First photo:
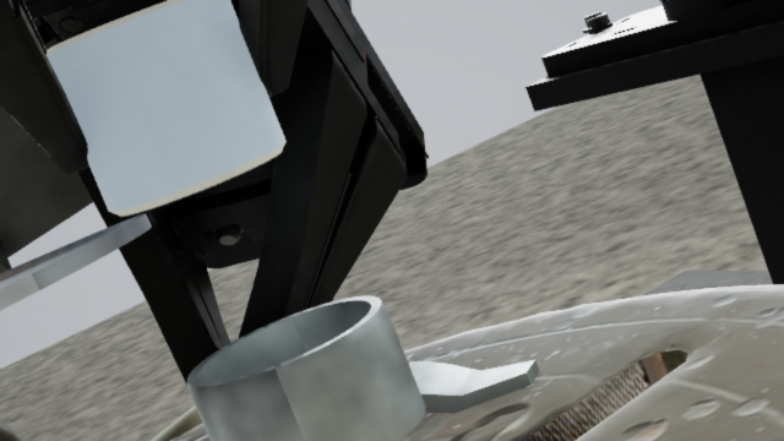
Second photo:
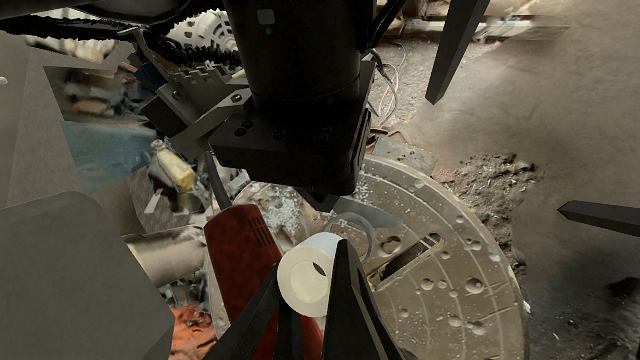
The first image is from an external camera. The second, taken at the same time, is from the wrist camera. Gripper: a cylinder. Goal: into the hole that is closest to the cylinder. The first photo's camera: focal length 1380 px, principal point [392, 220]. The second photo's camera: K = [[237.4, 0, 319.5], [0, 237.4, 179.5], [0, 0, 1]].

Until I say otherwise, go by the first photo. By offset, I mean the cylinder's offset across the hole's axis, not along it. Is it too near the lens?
Yes
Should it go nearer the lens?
No
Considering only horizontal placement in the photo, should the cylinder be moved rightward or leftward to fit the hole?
It should be moved rightward.
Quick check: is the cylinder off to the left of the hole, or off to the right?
It's off to the left.
